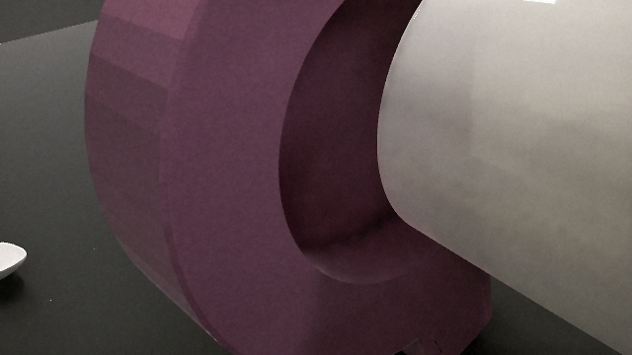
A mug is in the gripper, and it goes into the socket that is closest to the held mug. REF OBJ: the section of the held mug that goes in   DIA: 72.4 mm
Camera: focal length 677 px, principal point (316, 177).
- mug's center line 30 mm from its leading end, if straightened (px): (585, 127)
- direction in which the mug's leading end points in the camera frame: [-0.69, -0.34, 0.64]
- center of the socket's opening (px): (413, 130)
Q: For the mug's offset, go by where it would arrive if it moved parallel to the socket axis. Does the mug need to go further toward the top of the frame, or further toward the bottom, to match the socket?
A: Further toward the bottom
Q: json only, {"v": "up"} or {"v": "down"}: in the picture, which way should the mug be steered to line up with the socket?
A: {"v": "down"}
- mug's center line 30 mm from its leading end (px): (589, 131)
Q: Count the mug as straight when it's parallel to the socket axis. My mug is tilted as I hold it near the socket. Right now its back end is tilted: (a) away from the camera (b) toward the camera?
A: a
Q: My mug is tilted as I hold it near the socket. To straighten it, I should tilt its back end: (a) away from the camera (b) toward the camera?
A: b
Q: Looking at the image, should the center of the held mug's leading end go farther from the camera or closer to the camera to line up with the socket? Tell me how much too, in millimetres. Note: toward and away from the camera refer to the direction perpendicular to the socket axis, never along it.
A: closer, 12 mm
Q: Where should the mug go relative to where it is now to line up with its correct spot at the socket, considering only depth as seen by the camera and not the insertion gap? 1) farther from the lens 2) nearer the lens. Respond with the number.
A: 2
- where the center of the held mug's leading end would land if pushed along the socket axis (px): (459, 91)
